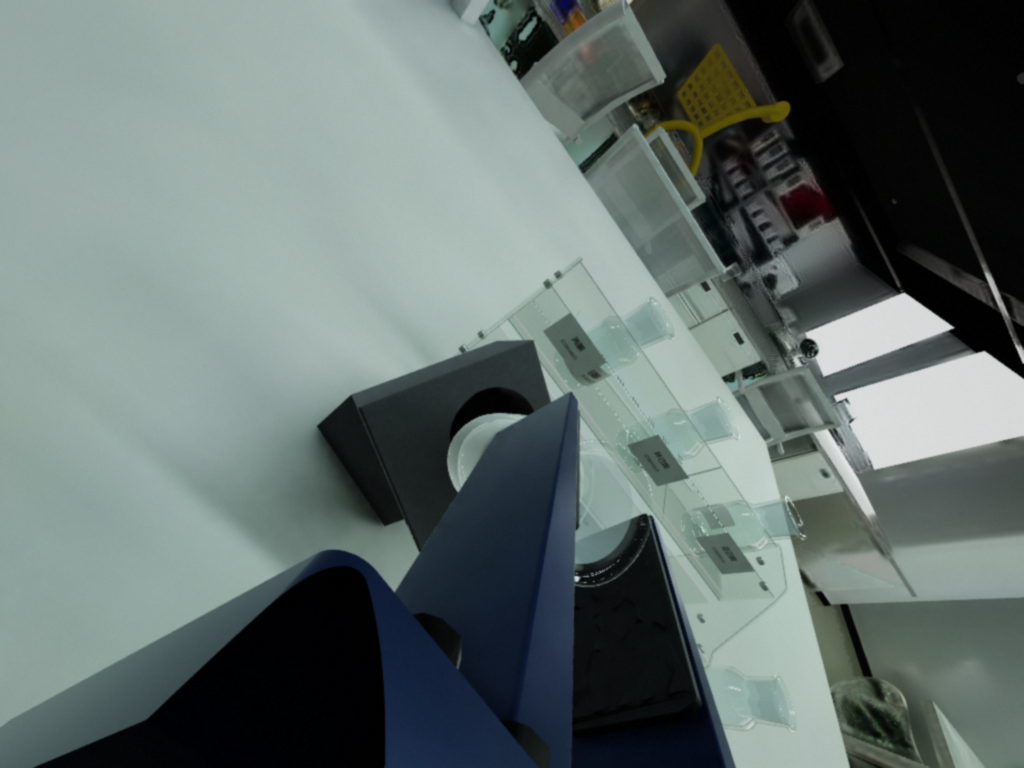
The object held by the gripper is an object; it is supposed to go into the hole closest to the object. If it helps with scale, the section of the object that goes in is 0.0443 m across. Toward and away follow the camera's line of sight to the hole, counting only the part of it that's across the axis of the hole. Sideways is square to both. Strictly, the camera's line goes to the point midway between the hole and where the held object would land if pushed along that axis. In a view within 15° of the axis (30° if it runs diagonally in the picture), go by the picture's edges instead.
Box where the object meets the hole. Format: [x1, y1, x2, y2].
[320, 200, 710, 590]
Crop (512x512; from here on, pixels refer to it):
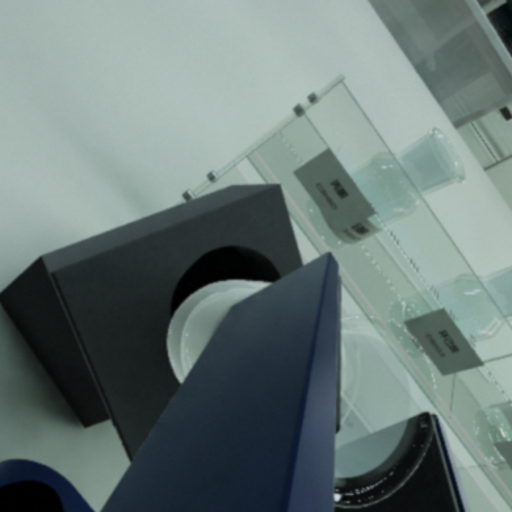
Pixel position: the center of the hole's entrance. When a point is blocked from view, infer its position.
[231, 309]
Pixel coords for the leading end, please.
[226, 340]
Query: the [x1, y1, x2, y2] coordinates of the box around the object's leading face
[167, 281, 282, 401]
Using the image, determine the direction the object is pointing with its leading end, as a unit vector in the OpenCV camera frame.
[-0.33, 0.05, 0.94]
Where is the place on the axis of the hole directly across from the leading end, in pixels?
[237, 312]
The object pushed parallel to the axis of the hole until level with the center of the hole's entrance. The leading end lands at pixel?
[220, 336]
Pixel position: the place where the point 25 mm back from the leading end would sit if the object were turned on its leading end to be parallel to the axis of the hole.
[259, 362]
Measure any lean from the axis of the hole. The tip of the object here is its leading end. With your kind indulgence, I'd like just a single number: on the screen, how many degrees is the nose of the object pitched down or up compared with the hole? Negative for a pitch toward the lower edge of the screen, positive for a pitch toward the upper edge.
-3°
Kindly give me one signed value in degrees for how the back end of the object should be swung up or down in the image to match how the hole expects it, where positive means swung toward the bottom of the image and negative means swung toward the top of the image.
+3°
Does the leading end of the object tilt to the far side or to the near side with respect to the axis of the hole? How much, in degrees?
11 deg to the far side
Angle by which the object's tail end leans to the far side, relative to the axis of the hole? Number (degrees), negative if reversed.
-11
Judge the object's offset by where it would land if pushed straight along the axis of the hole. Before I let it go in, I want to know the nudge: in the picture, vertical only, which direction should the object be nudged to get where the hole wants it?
Up
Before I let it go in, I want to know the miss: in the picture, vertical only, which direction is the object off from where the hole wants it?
Down
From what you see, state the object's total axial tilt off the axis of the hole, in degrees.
11
